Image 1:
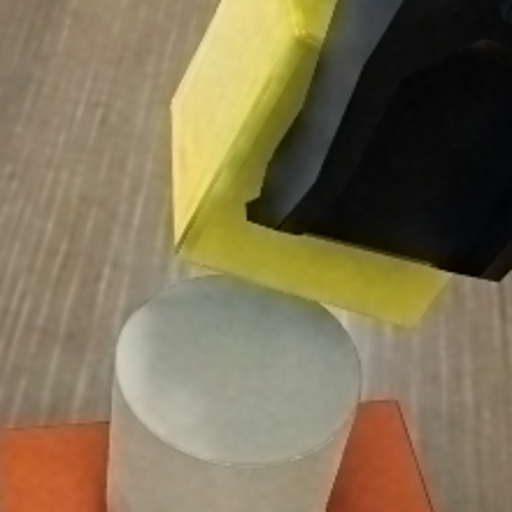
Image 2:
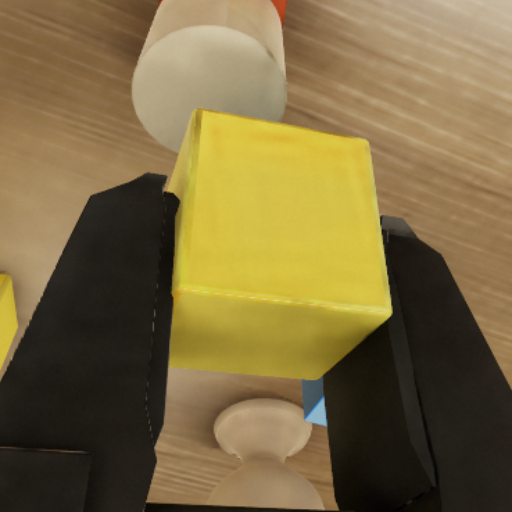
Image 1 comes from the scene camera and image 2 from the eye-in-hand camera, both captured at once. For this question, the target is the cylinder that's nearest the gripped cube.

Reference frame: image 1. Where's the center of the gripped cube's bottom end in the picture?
(286, 213)
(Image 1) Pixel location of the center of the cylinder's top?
(241, 361)
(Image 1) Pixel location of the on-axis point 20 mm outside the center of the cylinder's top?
(263, 242)
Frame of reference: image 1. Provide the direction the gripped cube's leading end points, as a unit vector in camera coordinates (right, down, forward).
[-0.46, 0.68, 0.57]
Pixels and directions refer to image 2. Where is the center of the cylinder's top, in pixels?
(209, 97)
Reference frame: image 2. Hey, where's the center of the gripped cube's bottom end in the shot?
(259, 172)
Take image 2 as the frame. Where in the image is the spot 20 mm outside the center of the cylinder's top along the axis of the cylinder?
(201, 159)
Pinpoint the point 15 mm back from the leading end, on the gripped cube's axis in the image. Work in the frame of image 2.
(259, 251)
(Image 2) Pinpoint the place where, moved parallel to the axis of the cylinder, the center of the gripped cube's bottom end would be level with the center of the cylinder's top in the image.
(258, 127)
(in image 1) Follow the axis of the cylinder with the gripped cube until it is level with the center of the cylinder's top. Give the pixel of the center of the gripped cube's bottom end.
(269, 295)
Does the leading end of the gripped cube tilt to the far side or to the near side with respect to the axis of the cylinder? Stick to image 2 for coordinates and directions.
near side
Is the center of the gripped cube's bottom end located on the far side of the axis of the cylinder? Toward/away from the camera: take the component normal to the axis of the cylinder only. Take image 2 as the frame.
yes
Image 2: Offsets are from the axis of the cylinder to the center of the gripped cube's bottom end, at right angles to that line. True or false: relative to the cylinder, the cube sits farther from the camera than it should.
True
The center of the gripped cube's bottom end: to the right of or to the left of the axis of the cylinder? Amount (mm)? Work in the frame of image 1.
1.9 mm right
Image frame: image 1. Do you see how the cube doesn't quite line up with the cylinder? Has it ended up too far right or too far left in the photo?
It's ended up too far right.
